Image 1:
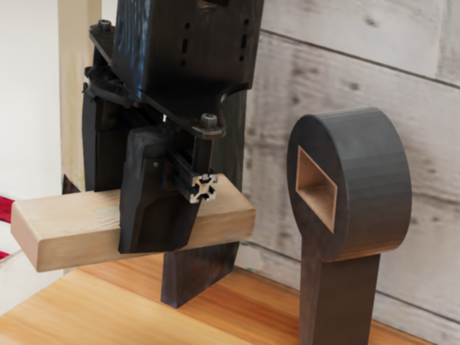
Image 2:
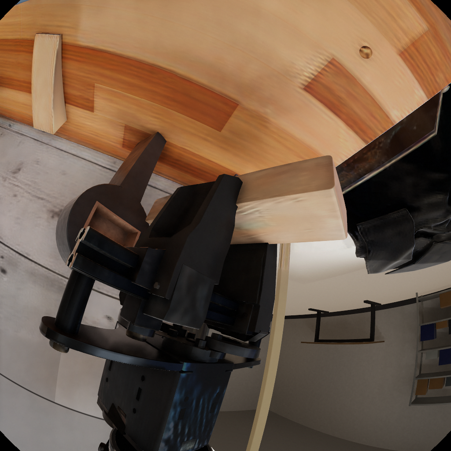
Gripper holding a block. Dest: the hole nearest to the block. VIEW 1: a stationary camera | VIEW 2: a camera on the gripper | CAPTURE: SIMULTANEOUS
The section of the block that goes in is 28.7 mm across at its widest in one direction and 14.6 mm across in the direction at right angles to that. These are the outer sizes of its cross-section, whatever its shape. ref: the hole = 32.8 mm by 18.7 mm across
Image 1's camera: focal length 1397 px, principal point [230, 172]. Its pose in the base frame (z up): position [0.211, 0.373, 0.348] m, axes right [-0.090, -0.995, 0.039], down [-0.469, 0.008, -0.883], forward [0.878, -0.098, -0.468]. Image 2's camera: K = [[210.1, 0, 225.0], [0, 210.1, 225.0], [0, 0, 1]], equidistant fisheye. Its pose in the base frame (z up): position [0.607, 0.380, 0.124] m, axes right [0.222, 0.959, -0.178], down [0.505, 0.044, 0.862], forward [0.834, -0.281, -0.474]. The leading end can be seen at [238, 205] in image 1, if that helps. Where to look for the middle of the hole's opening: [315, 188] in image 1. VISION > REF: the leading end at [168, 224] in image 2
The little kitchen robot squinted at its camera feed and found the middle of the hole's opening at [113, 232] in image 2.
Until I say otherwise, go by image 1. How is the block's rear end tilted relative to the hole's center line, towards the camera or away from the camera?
Towards

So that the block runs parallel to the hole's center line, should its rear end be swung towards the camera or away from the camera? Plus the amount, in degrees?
Away, 7°

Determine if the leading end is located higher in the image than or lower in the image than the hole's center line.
Lower

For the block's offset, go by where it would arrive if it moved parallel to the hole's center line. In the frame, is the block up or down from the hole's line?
It's down from the line in the frame.

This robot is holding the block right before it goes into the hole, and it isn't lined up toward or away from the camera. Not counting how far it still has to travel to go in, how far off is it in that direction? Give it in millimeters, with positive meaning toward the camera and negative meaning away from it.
-22 mm

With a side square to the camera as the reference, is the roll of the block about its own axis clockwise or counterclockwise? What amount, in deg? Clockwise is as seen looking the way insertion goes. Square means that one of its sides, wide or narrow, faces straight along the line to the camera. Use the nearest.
Clockwise, 34°

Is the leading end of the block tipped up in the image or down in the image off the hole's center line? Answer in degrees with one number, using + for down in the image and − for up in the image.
0

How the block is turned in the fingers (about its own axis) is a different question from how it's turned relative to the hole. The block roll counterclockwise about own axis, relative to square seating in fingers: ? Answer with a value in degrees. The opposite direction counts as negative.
-2

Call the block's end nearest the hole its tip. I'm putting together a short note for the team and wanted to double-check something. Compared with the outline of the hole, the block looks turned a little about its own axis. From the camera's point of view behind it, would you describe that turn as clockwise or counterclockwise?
Clockwise

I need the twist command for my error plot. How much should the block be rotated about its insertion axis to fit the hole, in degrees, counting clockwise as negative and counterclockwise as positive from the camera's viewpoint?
2°
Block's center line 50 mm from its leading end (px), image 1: [124, 222]
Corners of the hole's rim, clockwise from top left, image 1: [300, 149], [335, 186], [331, 229], [297, 190]
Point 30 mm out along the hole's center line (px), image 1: [244, 199]
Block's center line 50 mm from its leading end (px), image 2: [241, 212]
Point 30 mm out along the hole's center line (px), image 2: [143, 228]
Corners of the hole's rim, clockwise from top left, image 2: [98, 204], [138, 232], [128, 258], [84, 233]
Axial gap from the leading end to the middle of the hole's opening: 25 mm
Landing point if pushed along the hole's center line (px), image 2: [142, 228]
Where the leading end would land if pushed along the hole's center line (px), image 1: [295, 196]
